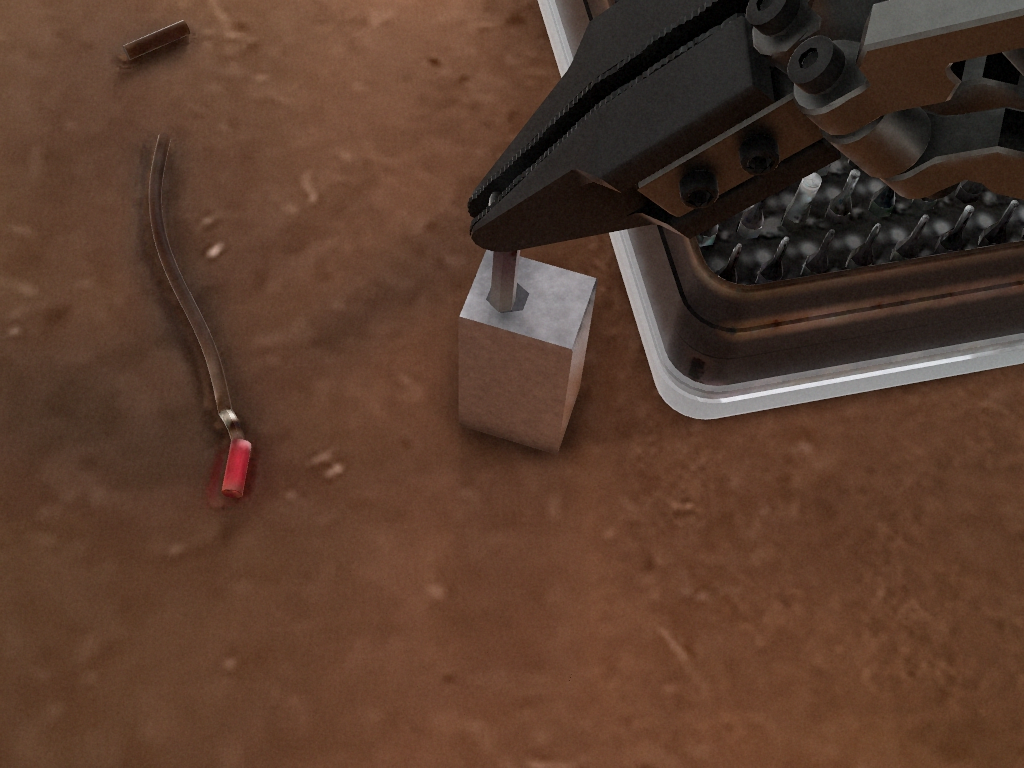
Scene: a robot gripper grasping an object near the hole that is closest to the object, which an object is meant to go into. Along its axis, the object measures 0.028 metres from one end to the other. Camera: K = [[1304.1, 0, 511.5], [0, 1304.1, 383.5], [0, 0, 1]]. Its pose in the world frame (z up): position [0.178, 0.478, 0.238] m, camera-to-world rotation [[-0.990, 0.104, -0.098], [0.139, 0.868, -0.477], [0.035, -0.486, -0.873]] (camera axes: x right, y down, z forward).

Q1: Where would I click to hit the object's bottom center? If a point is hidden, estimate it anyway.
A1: [502, 302]
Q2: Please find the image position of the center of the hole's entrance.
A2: [507, 296]
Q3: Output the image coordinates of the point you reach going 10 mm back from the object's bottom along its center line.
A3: [505, 268]
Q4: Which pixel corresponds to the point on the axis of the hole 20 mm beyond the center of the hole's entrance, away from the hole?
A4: [511, 230]
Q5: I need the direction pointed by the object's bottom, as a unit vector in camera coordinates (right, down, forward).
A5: [-0.05, 0.52, 0.86]
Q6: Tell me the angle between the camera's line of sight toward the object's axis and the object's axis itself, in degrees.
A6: 35 deg
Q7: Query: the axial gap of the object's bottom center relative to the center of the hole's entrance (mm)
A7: 1.7 mm
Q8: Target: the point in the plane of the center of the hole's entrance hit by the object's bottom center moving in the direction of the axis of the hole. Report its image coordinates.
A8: [502, 307]
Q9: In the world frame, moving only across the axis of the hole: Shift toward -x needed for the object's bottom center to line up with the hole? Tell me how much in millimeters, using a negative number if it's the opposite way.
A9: 1.3
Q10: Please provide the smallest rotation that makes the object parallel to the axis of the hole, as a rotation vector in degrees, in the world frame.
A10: [-2, 1, 0]
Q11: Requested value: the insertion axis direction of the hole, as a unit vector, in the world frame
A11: [0.00, 0.00, -1.00]
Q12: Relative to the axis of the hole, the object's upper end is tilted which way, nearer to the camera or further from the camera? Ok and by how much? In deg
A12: Further, 2 deg
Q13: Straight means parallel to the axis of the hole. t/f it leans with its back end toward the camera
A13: false
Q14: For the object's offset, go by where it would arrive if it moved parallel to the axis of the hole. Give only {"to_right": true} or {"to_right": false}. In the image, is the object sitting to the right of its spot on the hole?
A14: {"to_right": false}
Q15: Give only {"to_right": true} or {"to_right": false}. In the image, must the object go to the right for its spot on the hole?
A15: {"to_right": true}
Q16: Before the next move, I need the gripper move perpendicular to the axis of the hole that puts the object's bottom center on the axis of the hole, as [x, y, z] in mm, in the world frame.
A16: [-1.3, -2.1, 0.0]
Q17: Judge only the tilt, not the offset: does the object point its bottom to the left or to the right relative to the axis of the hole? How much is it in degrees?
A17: Left, 1 deg
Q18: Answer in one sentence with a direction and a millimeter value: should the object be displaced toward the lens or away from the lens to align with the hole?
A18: It should be displaced 2.3 mm away from the lens.
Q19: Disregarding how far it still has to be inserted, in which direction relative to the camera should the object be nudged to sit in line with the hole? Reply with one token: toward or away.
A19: away
